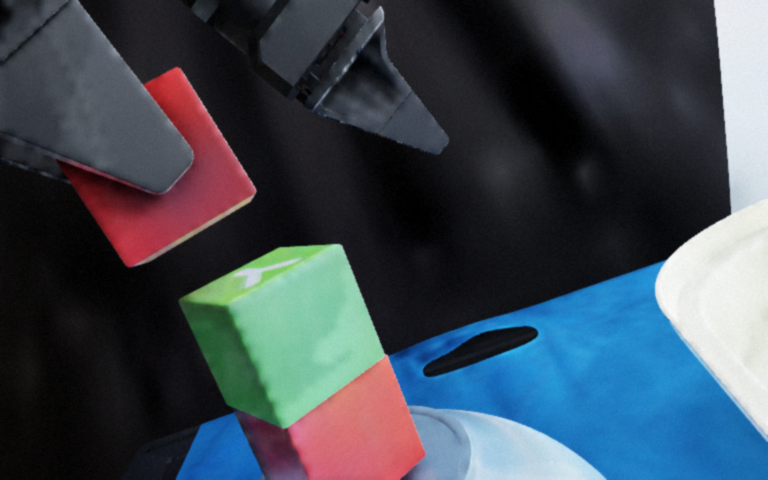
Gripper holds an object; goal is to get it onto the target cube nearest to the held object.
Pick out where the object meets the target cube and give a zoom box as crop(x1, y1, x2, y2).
crop(40, 90, 430, 480)
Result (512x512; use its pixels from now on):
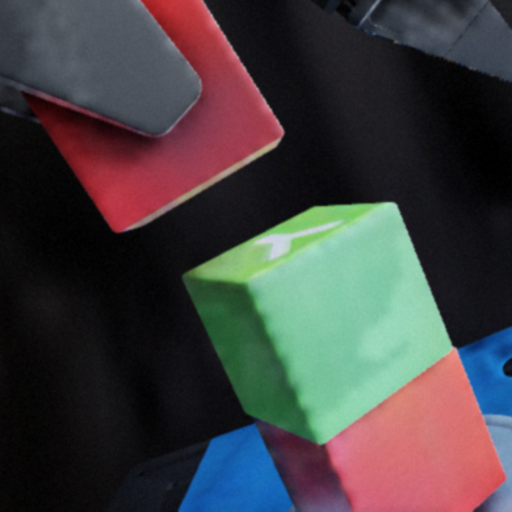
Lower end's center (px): (207, 184)
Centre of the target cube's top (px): (285, 238)
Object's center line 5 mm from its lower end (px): (191, 159)
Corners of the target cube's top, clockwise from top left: (178, 275), (313, 205), (397, 200), (248, 282)
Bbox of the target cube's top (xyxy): [178, 200, 397, 282]
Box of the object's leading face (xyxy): [114, 133, 286, 235]
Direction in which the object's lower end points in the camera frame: [0.51, 0.85, 0.13]
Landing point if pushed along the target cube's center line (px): (238, 254)
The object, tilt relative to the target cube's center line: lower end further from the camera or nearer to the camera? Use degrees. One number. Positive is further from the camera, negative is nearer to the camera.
-8
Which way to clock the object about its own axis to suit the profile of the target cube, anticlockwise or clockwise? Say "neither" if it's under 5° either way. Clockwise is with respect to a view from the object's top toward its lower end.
Anticlockwise
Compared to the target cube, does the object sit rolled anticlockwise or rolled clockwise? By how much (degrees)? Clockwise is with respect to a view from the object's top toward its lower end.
22° clockwise
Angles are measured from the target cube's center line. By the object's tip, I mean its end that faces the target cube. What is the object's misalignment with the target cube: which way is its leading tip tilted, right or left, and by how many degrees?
Right, 9 degrees
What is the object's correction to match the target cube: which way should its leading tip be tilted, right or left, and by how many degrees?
Left, 9 degrees
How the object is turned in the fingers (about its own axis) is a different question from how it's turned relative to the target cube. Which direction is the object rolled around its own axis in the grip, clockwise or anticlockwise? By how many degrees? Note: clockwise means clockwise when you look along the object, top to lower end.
6° clockwise
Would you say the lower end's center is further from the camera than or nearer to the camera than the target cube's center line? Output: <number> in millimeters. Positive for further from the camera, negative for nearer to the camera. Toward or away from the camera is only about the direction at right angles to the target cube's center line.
3.1
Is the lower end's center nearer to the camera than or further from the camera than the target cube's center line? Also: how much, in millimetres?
3.1 mm further
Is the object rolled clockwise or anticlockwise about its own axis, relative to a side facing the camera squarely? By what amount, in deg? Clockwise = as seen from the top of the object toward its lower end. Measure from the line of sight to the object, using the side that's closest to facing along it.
2° clockwise
